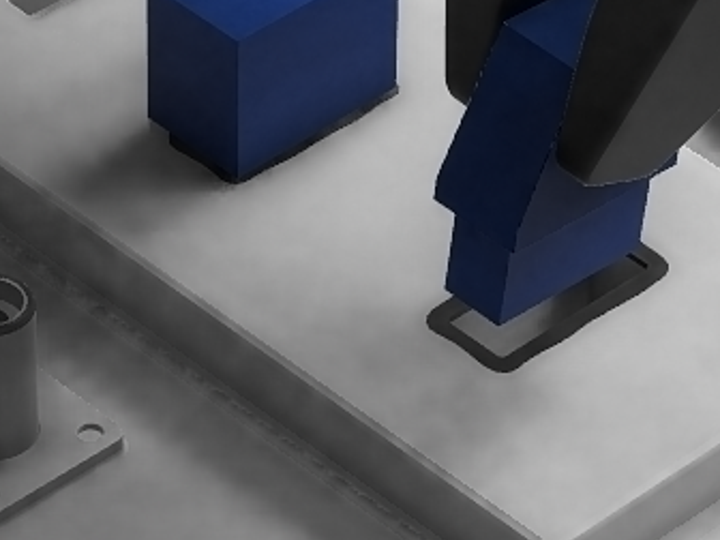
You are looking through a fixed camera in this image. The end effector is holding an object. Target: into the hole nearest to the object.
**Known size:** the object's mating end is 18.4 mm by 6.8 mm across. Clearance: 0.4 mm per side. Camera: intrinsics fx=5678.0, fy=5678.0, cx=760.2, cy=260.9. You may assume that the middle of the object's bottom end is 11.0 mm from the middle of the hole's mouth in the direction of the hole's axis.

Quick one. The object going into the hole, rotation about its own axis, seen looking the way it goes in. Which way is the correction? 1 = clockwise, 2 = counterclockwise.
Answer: 1

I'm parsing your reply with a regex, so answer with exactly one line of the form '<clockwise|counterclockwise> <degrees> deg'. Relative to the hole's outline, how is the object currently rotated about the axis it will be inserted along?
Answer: counterclockwise 1.5 deg

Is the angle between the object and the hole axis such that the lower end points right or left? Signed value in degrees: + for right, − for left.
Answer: -4.8

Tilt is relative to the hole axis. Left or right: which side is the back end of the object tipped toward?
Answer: Right

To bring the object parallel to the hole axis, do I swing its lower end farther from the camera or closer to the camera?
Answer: Farther

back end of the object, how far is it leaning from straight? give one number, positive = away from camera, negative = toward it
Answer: +2.1°

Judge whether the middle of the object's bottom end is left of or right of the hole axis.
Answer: Left

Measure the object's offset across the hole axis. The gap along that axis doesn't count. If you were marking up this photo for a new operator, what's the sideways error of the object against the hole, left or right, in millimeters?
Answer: Left, 0.7 mm

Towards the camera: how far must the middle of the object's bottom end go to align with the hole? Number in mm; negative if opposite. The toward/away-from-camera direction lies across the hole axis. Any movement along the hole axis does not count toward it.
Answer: -9.7

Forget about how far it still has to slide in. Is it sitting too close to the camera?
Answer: Yes

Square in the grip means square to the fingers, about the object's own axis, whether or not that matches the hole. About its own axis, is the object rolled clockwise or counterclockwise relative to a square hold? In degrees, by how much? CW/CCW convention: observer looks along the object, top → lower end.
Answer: 1.1 degrees counterclockwise

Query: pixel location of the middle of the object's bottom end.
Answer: x=542, y=267

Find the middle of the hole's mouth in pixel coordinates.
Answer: x=548, y=292

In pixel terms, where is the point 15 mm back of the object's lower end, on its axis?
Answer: x=563, y=133

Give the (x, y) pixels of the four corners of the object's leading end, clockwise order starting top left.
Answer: x=443, y=288, x=585, y=210, x=639, y=247, x=498, y=326

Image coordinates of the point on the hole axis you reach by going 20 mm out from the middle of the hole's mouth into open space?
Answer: x=557, y=122

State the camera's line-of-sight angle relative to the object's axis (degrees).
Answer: 52.4

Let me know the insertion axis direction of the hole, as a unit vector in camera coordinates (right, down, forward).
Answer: [-0.06, 0.77, 0.64]

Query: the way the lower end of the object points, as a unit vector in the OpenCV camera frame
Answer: [-0.15, 0.78, 0.60]

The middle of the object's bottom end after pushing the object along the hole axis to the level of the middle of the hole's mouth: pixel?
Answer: x=537, y=361

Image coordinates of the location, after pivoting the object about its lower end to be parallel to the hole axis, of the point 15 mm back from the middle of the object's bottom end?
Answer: x=548, y=136

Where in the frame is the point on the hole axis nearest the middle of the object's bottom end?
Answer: x=553, y=199
